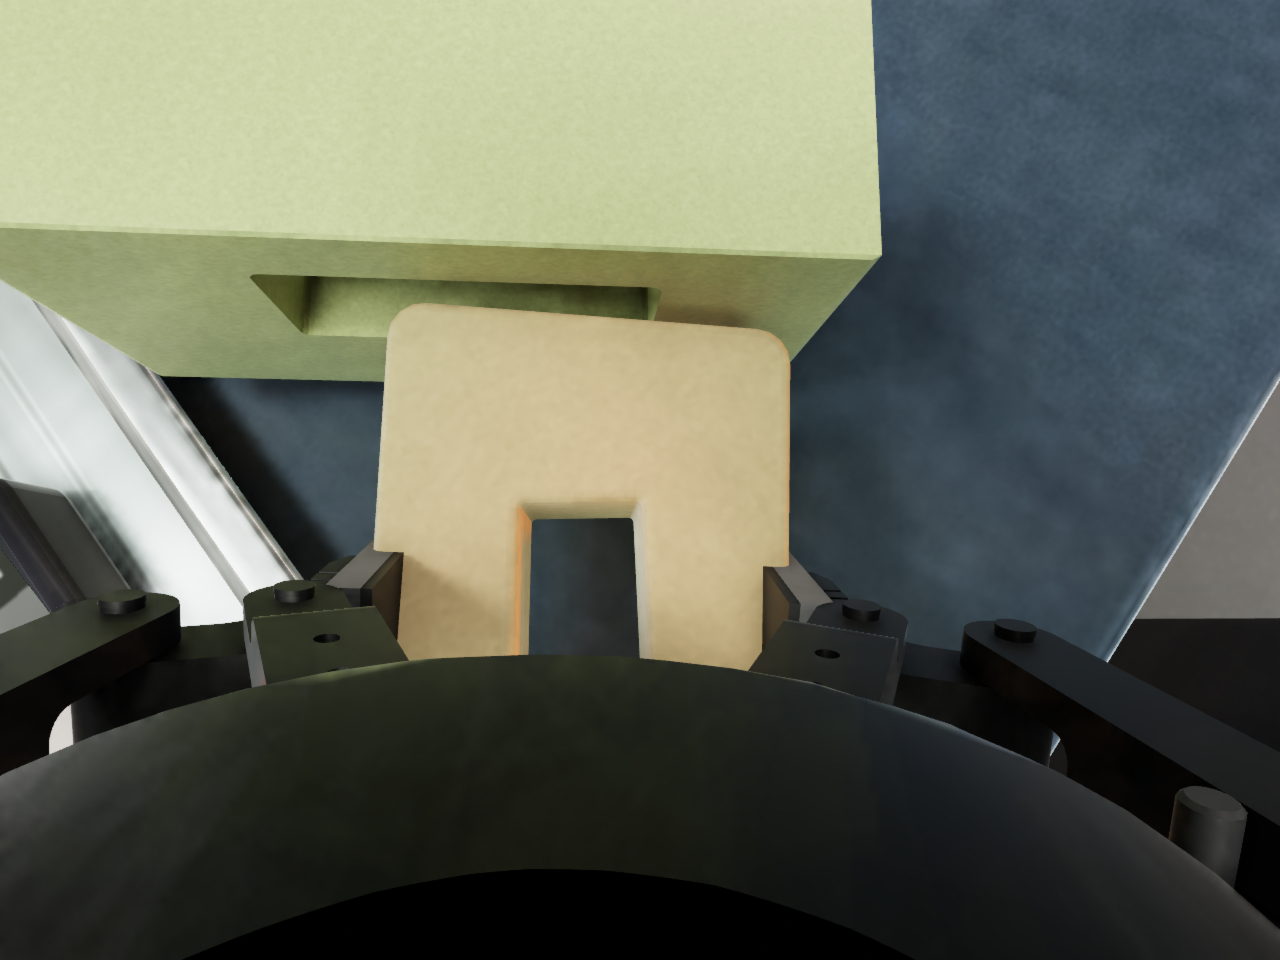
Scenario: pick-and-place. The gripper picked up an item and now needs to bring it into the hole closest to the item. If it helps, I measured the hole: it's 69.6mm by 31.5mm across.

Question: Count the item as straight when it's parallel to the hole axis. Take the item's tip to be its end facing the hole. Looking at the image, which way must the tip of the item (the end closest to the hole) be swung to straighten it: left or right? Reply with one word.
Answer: left

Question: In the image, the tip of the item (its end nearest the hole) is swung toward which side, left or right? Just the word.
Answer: right

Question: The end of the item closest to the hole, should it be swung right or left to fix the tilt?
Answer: It should be swung left.

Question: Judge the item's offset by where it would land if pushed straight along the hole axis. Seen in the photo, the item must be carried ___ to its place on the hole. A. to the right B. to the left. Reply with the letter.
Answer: B

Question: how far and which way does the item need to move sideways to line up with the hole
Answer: 23.0 mm left

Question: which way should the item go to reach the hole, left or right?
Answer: left

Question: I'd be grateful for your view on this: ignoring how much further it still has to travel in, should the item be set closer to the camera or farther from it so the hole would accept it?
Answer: farther
